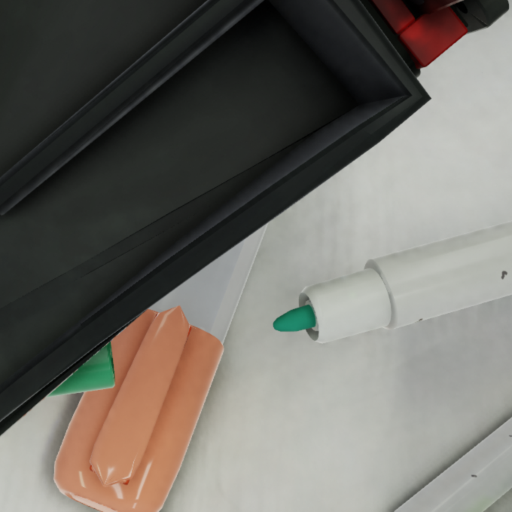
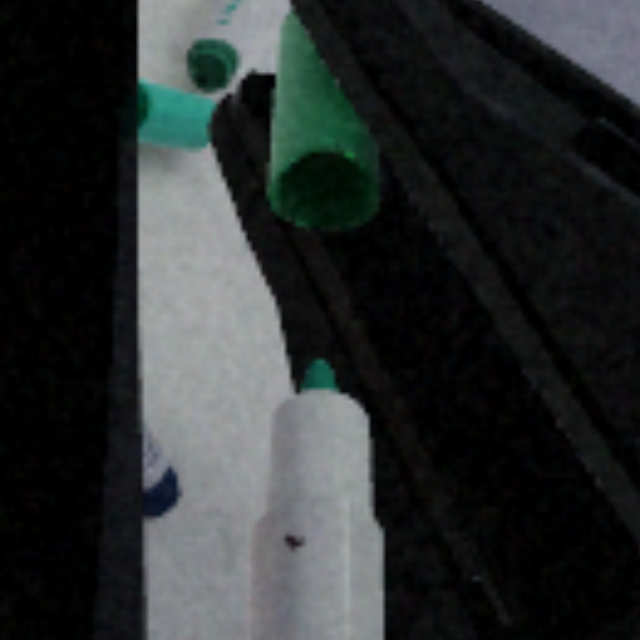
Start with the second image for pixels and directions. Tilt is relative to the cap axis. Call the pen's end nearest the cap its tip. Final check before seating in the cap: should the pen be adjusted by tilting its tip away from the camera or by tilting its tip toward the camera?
It should be adjusted by tilting its tip 10° away from the camera.
